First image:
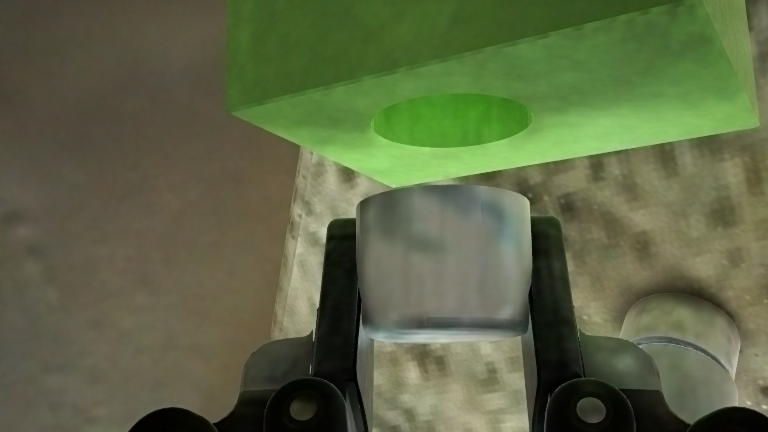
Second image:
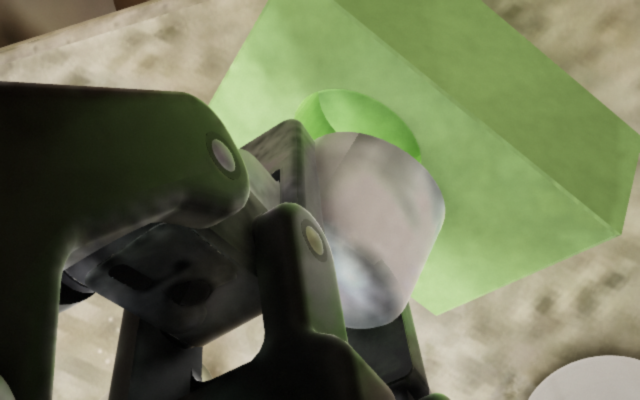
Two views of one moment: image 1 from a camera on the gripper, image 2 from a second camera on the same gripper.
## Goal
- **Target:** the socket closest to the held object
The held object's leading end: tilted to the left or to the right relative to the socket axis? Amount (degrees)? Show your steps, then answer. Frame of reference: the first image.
Leading end at (442, 207)
20 mm back along its center line: (445, 320)
If it were straight, that would be at (446, 320)
The difference has a component of 0.9 px to the left
At about 5.81 px/mm, that's 0.9 / 5.81 = 0.2 mm
Its tail end leans asin(0.2 / 20) = 1° that way, so its leading end points to the right
So: right, 1°
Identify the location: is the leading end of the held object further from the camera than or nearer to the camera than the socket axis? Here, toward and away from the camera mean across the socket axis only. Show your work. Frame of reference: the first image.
The first image: leading end at (442, 207), socket at (451, 123)
The second image: leading end at (369, 193), socket at (355, 145)
Let g be the gap along the axis, d the offset away from the first image's camera, and s the offset to the right in the first image
s ≈ -2.4 mm
In the first image it looks 14.9 mm out along the axis: 0.94 g + 0.33 d = 14.9
In the second image it looks 7.3 mm across the axis (right is positive): -0.56 d + 0.83 s = 7.3
Solving: g = 21.7 mm, d = -16.6 mm
So: nearer
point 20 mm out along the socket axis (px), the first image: (455, 219)
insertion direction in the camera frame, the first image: [-0.02, -0.97, 0.23]
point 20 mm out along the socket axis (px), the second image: (318, 205)
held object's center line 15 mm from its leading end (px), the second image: (338, 248)
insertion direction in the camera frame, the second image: [0.43, -0.69, 0.58]
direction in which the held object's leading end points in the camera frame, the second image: [0.43, -0.69, 0.59]
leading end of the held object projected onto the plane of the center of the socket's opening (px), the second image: (408, 124)
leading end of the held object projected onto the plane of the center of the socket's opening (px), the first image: (438, 93)
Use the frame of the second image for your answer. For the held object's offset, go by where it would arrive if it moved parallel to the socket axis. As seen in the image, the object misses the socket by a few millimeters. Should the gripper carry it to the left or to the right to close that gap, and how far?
To the left, 7.8 mm
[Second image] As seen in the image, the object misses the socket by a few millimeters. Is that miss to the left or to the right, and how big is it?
To the right, 7.8 mm
